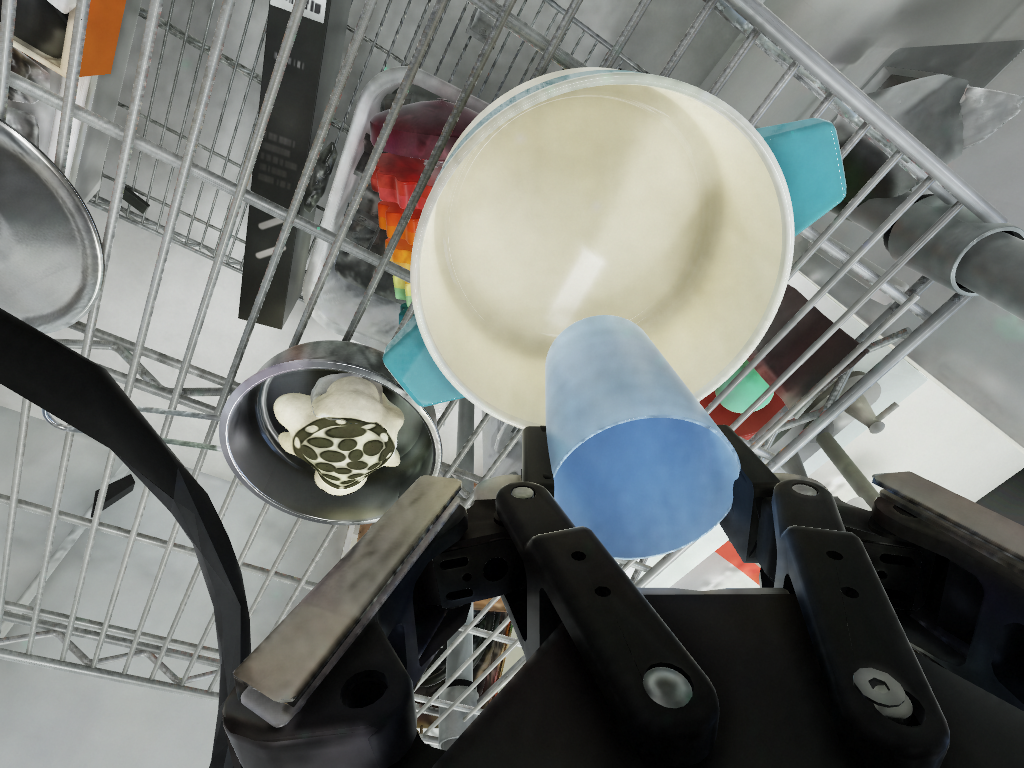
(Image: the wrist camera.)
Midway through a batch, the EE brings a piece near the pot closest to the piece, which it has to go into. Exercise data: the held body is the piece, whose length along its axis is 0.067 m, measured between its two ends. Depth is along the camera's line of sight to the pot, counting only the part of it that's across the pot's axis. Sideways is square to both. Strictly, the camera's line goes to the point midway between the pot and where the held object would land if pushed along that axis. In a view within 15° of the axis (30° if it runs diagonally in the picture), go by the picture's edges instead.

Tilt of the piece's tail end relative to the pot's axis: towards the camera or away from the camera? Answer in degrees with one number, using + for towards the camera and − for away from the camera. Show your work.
Leading end at [598, 362]
50 mm back along its center line: [629, 453]
If it were straight, that would be at [631, 457]
The difference has a component of 5.0 px towards the camera
At about 2.64 px/mm, that's 5.0 / 2.64 = 1.9 mm
Its tail end leans asin(1.9 / 50) = 2° that way, so its leading end points away from the camera
Answer: 2
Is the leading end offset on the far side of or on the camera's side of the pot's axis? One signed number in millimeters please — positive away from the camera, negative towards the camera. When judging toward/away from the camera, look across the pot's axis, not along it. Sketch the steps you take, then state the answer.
Leading end at [598, 362], pot at [602, 291]
Gap along the axis ≈ 1.1 mm
Pushed straight in, it lands at [597, 360]
Its miss has a component of 62.7 px away from the camera
Scale that way ≈ 2.52 px/mm
Offset = 62.7 / 2.52 = 24.9 mm
Answer: 24.9
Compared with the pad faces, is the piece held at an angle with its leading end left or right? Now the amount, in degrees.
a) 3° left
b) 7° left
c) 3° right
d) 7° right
a
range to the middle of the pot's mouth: 18.5 cm
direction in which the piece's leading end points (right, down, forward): [-0.04, -0.54, 0.84]
